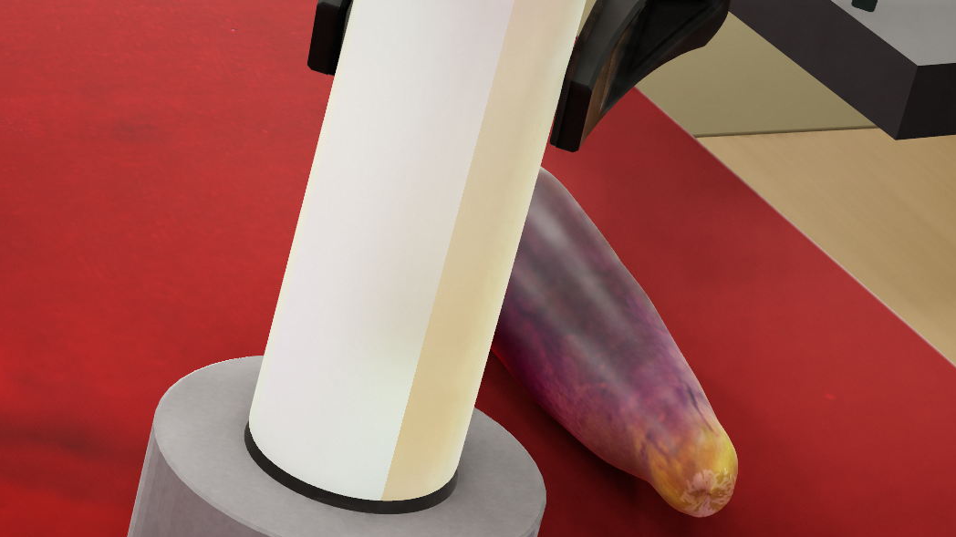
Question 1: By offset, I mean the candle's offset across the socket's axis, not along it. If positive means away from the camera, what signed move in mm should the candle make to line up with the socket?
-3 mm

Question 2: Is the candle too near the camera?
No

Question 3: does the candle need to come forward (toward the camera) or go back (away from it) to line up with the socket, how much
forward, 3 mm
